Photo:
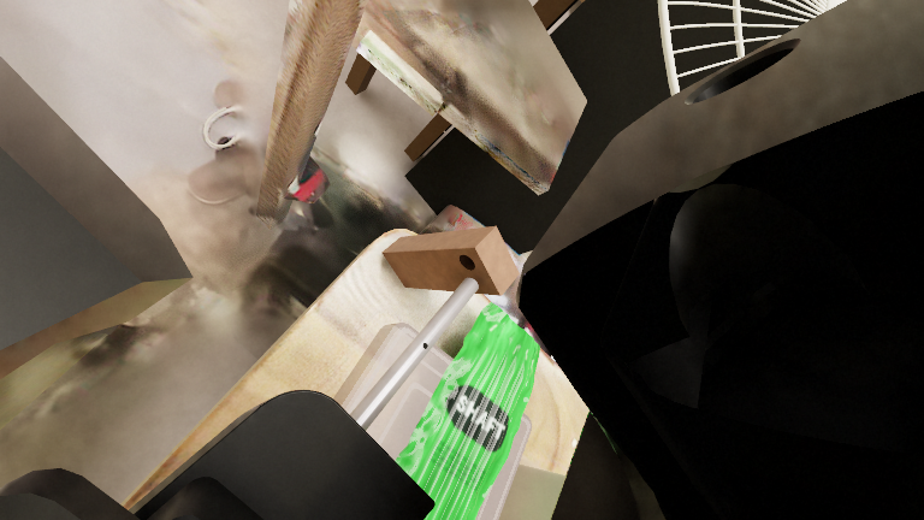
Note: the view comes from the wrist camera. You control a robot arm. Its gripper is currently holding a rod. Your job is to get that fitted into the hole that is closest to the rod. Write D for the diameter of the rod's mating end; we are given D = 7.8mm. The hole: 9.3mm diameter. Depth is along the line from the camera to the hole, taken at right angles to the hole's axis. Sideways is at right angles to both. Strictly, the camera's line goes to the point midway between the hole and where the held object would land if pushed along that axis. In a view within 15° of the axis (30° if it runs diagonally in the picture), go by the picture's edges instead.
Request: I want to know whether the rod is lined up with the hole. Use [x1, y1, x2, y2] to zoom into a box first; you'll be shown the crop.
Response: [420, 220, 550, 350]
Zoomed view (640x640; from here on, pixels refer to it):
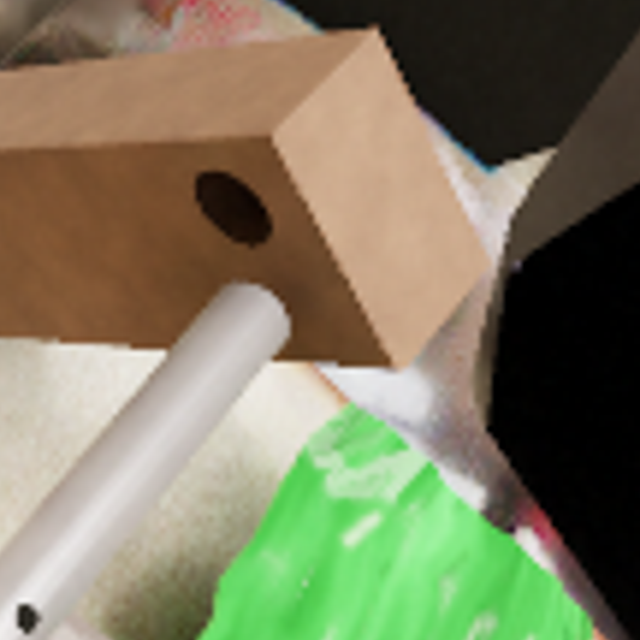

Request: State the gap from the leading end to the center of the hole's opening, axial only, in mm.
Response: 4.4 mm

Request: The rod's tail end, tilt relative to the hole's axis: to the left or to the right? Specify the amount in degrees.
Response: right, 2°

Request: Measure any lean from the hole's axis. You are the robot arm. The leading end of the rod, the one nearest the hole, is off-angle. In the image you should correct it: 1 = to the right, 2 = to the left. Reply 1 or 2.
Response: 1

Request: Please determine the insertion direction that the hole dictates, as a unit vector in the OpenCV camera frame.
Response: [0.59, -0.60, 0.54]

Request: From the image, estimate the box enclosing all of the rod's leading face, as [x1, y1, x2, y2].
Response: [225, 275, 294, 338]

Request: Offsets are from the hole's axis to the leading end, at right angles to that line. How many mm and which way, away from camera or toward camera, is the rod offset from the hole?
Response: 2.5 mm away from the camera.

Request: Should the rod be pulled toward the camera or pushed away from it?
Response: pulled

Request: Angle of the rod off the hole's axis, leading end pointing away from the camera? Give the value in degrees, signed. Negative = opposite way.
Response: 5

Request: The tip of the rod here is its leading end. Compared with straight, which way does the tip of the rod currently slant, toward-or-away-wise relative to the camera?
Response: Away from the camera

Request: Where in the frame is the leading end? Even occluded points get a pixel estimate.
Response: [259, 307]

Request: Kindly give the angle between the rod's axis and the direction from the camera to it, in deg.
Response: 54°

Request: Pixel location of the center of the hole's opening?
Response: [232, 208]

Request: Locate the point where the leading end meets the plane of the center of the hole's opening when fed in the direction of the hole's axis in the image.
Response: [286, 278]

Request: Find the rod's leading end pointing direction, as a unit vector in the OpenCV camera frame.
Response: [0.53, -0.58, 0.61]
